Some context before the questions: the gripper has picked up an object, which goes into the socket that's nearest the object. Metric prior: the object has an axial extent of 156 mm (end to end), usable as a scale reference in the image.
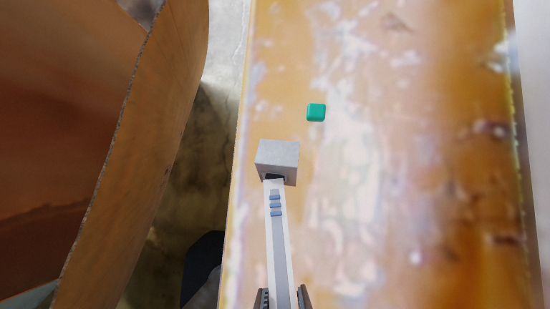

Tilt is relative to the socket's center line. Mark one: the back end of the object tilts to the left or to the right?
right
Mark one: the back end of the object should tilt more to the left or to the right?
left
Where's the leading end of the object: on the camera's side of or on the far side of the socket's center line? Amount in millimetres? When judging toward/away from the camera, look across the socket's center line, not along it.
Can't tell exactly from this view: probably between 10 mm to the camera's side and 1 mm to the far side. I'd look again from closer, or from another side.
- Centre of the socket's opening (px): [274, 177]
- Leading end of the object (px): [273, 181]
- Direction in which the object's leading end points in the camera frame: [-0.08, -0.84, 0.54]
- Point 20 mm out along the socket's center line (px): [270, 196]
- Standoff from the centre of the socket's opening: 5 mm
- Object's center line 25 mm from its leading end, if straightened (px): [268, 206]
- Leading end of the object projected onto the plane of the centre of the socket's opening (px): [274, 176]
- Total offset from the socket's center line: 2 mm
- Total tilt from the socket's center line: 13.8°
